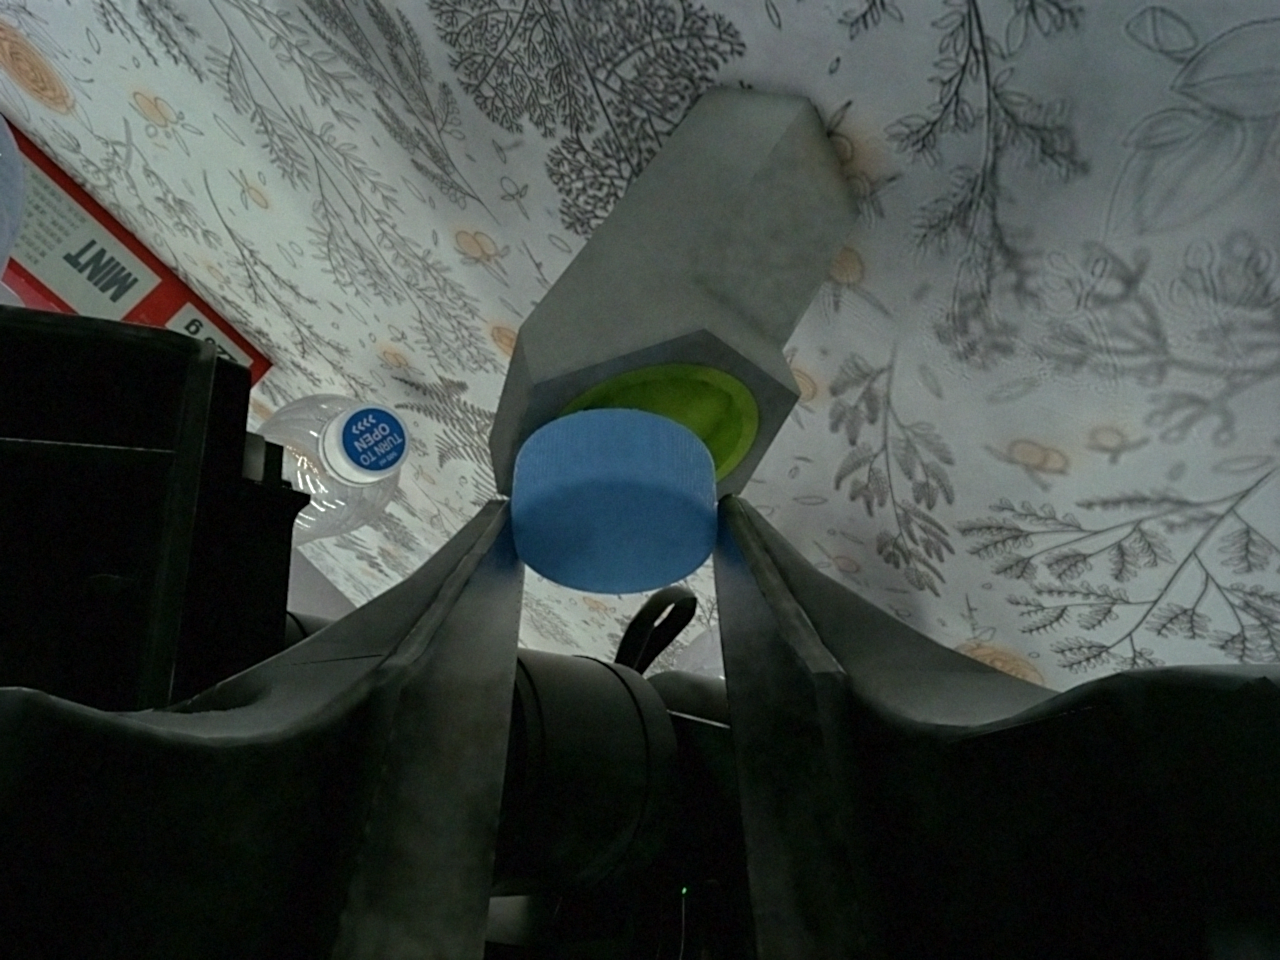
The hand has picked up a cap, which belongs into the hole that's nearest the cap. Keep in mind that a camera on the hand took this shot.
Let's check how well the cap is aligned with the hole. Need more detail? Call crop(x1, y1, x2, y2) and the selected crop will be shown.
crop(380, 200, 900, 720)
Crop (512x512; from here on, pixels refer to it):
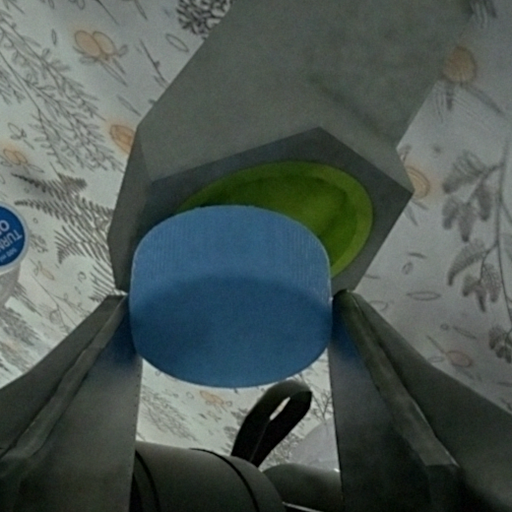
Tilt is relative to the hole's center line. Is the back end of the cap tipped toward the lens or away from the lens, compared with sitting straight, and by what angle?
Toward the lens, 3.4°
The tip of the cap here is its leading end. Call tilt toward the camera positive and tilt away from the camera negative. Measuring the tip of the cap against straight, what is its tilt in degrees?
-3.4°
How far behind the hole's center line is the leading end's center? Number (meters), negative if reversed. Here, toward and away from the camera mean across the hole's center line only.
-0.010
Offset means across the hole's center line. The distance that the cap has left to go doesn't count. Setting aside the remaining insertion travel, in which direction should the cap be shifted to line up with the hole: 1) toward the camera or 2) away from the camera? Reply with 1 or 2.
2
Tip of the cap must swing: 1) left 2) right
1
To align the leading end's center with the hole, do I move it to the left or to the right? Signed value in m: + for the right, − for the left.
0.007
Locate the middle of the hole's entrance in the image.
(265, 242)
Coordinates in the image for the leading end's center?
(231, 269)
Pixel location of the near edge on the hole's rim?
(248, 180)
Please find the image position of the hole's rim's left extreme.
(173, 270)
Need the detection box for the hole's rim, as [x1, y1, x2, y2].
[170, 174, 356, 300]
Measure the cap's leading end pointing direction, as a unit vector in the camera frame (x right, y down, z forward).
[0.00, -0.79, 0.62]
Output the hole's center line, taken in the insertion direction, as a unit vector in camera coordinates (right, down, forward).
[-0.23, -0.78, 0.58]
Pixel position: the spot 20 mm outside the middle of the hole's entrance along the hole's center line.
(293, 330)
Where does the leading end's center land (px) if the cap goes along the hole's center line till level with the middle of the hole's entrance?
(216, 218)
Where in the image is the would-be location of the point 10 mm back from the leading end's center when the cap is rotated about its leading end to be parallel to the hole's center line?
(245, 318)
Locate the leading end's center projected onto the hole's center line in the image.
(281, 291)
